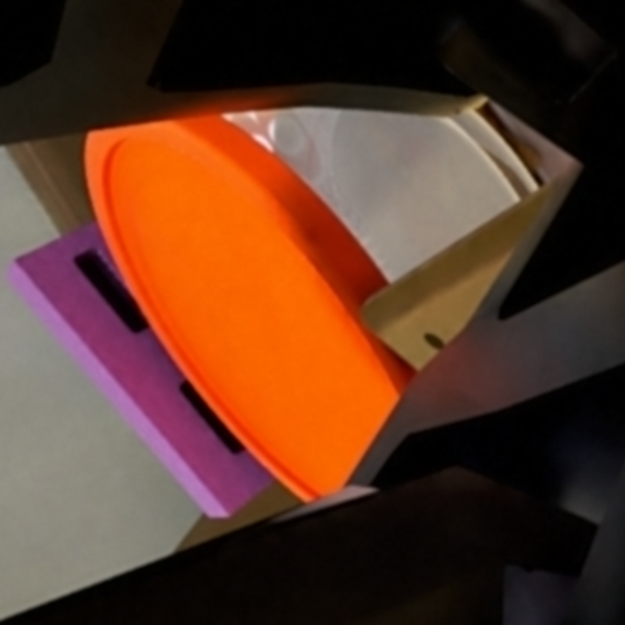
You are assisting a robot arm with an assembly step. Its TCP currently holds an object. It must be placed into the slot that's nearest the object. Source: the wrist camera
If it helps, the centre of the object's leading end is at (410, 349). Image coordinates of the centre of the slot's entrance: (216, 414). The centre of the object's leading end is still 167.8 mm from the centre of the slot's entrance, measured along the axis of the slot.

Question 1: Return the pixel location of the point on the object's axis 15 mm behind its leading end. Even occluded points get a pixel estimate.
(436, 336)

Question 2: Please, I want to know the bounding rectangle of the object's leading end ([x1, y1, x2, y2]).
[355, 300, 461, 396]

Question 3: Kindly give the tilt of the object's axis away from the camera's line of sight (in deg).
25

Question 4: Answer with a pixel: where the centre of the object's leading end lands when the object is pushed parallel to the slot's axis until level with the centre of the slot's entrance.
(217, 415)

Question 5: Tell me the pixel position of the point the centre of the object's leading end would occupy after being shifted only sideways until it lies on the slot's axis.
(409, 348)

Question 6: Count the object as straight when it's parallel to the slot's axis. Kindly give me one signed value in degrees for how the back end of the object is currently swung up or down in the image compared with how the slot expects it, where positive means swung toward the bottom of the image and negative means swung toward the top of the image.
-2°

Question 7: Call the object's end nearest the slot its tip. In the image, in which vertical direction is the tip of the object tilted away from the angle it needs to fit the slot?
Down

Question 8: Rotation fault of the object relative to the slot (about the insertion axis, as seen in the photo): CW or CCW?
CCW

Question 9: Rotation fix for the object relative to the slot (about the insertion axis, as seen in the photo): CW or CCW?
CW

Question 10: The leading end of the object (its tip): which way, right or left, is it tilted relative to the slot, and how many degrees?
Right, 3°

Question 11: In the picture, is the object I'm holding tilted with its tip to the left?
No
